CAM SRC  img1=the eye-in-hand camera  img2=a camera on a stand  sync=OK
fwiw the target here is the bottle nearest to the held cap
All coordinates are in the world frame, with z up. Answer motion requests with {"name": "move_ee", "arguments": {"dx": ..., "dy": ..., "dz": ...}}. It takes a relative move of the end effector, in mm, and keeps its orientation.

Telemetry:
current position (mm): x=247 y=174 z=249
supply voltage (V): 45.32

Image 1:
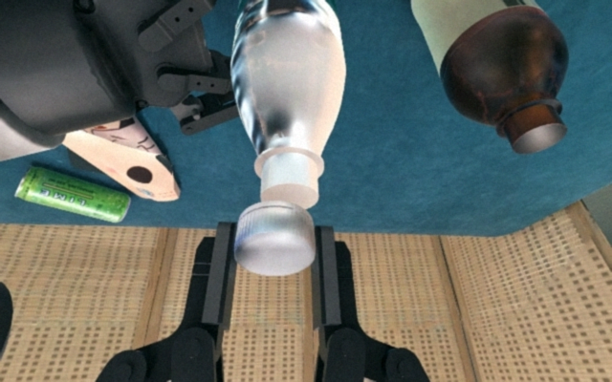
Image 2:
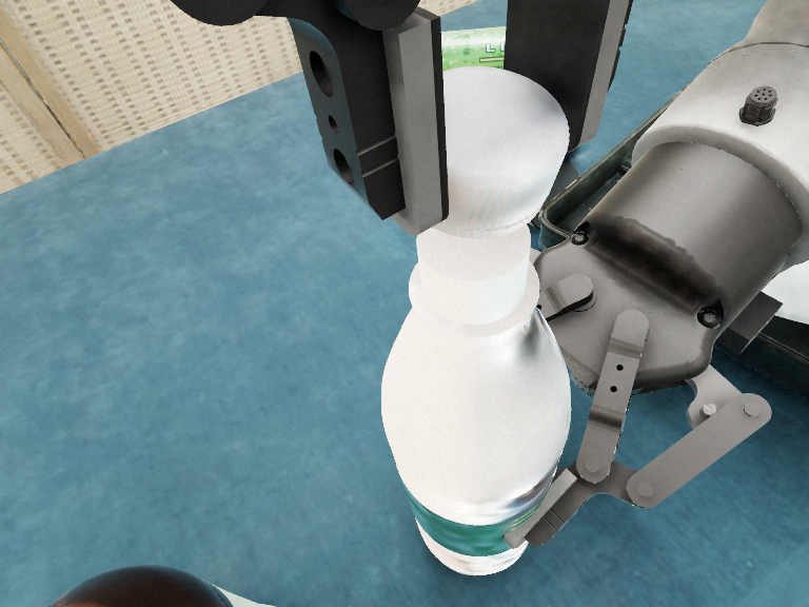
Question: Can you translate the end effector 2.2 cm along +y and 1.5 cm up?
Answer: {"name": "move_ee", "arguments": {"dx": 0, "dy": 22, "dz": 15}}
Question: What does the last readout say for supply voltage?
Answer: 45.32 V
